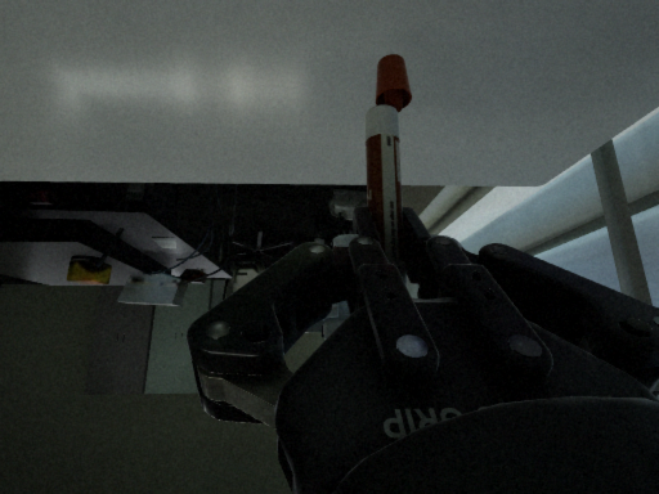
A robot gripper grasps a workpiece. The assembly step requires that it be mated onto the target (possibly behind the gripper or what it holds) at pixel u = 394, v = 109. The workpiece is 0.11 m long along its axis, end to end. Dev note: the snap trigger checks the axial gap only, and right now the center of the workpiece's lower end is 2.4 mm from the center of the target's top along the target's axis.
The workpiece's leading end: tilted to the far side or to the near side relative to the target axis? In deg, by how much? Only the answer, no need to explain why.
0 degrees
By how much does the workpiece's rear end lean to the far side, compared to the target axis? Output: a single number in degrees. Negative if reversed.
0
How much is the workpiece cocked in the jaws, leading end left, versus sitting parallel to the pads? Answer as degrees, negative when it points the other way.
-2
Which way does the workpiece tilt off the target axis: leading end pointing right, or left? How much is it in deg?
1 degree right
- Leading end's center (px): (381, 115)
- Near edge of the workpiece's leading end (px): (380, 103)
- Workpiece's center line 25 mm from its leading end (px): (382, 157)
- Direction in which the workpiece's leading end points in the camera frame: [0.01, -0.96, 0.26]
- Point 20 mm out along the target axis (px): (396, 142)
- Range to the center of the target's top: 19.5 cm
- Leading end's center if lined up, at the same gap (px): (394, 113)
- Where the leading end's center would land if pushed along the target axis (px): (381, 111)
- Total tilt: 1 degree
